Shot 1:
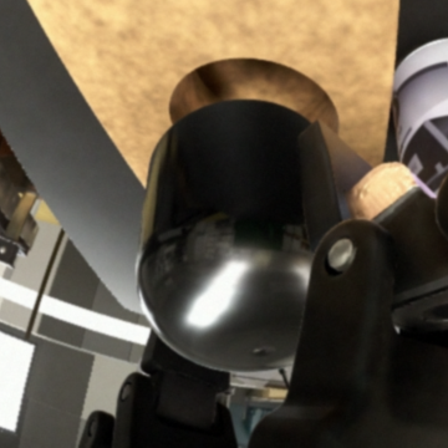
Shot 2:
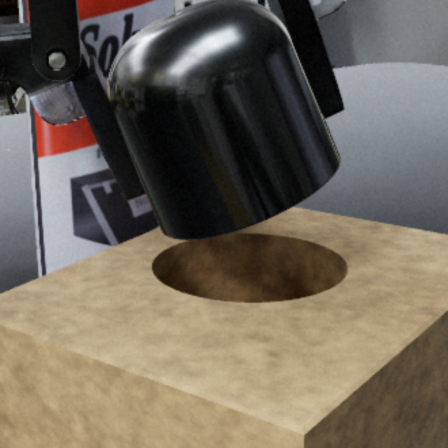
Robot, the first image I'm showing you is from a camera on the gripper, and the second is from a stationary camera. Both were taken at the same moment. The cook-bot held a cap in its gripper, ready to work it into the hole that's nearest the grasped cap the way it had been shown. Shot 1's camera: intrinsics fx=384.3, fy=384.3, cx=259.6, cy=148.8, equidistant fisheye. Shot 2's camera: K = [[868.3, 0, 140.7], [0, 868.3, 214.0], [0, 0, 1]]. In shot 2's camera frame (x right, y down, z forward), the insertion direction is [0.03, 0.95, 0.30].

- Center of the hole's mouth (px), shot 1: [252, 125]
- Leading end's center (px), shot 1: [241, 181]
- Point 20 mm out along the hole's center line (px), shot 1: [243, 177]
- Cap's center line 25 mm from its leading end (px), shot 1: [249, 247]
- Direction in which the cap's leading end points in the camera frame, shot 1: [-0.12, -0.57, 0.82]
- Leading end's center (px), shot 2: [248, 191]
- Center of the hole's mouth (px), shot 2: [248, 264]
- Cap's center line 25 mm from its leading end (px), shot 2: [214, 110]
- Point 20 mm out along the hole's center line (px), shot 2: [248, 197]
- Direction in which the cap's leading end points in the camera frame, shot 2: [0.41, 0.87, 0.29]
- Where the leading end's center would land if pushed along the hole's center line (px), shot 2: [248, 265]
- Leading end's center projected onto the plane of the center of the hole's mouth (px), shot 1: [251, 125]
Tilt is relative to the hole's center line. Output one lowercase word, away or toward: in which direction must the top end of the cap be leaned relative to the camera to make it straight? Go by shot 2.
away
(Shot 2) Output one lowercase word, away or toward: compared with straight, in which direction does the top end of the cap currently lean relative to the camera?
toward
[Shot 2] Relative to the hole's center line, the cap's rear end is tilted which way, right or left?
Left
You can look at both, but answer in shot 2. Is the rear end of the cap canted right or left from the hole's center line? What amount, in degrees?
21.8 degrees left
